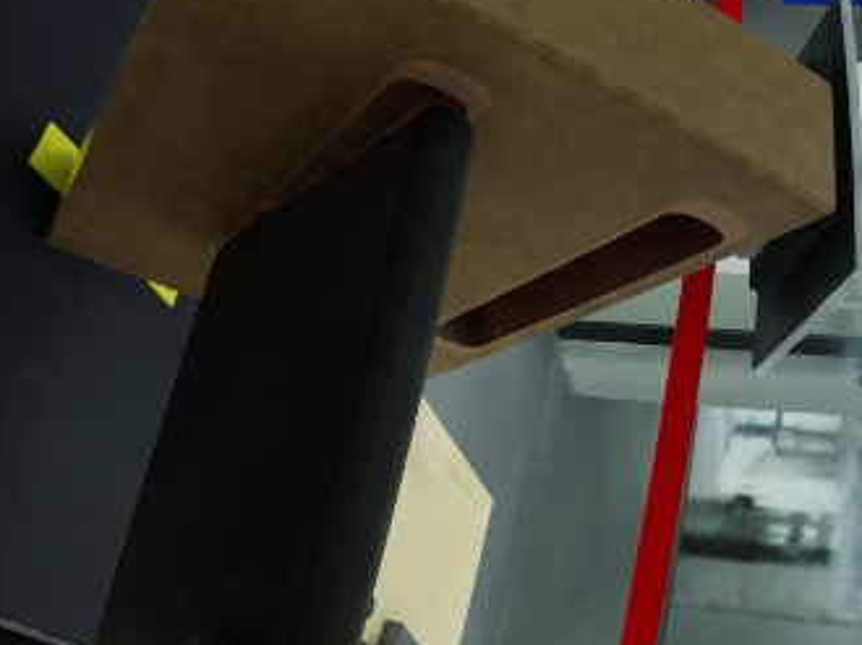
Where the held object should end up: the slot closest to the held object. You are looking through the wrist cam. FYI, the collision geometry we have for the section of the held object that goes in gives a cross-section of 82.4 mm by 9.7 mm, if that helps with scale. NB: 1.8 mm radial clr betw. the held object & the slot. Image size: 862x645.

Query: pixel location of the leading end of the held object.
(327, 189)

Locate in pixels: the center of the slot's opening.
(324, 194)

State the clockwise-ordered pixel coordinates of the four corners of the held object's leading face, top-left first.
(219, 241), (436, 91), (481, 116), (253, 257)

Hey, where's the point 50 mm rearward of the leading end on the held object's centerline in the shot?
(250, 462)

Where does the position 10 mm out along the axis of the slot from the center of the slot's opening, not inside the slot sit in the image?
(311, 243)

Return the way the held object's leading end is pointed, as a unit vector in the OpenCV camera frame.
[0.27, -0.90, 0.35]

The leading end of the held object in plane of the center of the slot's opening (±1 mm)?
yes

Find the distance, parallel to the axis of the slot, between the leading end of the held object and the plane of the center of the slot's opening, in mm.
1 mm

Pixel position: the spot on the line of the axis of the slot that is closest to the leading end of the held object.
(323, 196)

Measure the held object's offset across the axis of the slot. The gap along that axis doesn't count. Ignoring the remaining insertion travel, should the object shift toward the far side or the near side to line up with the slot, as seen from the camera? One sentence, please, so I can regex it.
It should shift toward the far side.

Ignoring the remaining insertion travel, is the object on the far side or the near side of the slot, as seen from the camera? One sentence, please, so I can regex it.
It is on the near side.

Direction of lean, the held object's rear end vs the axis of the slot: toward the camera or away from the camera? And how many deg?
0 deg

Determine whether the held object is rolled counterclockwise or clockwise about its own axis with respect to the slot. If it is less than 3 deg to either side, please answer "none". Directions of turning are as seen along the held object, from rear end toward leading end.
clockwise
